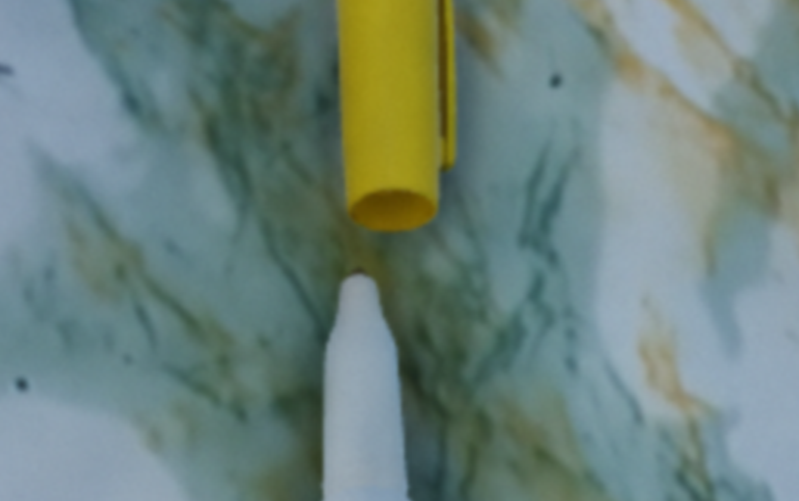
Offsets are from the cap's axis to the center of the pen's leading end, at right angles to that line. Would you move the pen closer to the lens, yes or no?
Yes
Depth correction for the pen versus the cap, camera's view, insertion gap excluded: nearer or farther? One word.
nearer
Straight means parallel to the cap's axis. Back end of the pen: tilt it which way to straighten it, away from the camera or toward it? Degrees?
Away from the camera, 15°
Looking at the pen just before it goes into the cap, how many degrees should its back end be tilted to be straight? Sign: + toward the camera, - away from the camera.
-15°
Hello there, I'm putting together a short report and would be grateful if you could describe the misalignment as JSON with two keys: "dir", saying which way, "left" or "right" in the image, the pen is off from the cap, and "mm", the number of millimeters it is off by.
{"dir": "left", "mm": 4.3}
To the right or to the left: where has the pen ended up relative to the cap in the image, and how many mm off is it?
To the left, 4.3 mm
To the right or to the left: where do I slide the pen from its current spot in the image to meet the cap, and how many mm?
To the right, 4.3 mm
